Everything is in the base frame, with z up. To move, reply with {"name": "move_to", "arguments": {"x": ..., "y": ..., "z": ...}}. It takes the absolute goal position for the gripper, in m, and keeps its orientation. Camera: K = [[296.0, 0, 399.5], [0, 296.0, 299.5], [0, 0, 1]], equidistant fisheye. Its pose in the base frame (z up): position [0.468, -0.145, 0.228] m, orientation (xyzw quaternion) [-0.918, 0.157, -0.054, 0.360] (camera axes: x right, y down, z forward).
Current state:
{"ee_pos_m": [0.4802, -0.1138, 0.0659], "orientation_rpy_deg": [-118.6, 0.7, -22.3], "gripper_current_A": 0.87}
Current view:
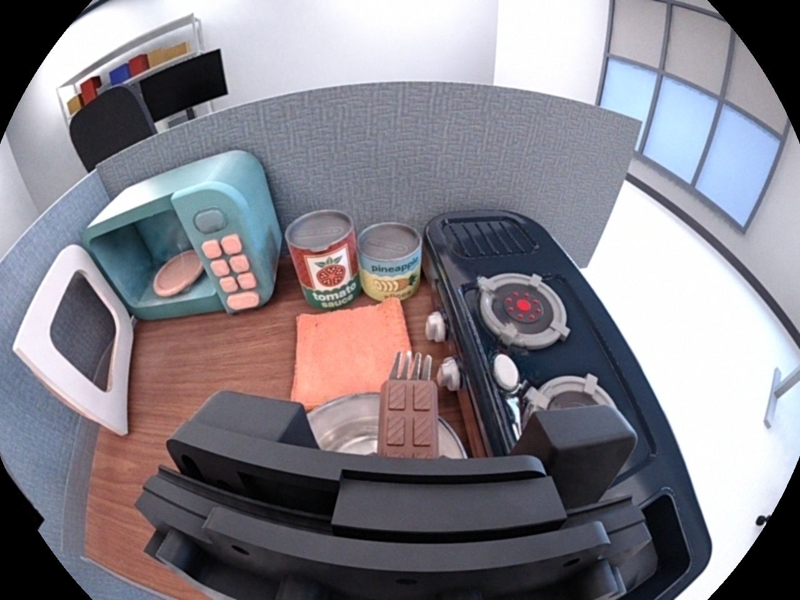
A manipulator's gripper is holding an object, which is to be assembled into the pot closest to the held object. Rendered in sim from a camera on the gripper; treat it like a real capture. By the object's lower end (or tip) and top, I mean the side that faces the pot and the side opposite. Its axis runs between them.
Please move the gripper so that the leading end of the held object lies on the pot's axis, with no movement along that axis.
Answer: {"name": "move_to", "arguments": {"x": 0.4511, "y": -0.1285, "z": 0.0659}}
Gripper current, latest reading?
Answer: 0.87 A
